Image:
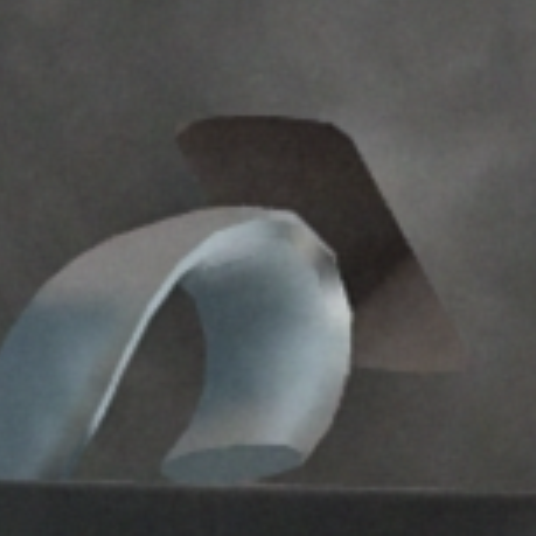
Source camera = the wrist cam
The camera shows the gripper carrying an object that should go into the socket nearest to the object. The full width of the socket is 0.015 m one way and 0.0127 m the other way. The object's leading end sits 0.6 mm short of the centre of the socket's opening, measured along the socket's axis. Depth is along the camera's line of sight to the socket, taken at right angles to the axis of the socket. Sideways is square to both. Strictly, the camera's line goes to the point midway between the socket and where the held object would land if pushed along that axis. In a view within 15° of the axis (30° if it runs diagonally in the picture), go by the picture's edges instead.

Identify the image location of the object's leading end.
x=254, y=243

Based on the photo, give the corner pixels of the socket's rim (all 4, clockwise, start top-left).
x=161, y=117, x=338, y=114, x=483, y=379, x=303, y=361

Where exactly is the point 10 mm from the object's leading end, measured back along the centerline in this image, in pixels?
x=160, y=405

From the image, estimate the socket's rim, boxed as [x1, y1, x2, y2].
[161, 114, 483, 379]

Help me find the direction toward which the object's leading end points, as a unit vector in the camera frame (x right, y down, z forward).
[0.46, -0.78, 0.41]

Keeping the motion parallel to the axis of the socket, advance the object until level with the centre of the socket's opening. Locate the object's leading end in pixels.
x=262, y=235

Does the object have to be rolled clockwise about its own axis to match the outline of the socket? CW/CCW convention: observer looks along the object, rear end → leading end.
yes

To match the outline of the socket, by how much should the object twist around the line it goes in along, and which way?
Clockwise, 8°.

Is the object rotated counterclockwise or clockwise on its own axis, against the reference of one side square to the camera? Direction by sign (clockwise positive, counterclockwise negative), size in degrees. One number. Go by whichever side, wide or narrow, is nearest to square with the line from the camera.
+28

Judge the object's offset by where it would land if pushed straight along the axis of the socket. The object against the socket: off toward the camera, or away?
away

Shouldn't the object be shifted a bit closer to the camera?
Yes

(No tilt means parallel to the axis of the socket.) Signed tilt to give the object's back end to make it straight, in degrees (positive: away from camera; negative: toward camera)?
+2°

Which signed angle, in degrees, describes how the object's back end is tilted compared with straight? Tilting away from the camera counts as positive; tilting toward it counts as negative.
-2°

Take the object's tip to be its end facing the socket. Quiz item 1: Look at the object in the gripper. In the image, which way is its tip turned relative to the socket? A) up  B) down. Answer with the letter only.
A
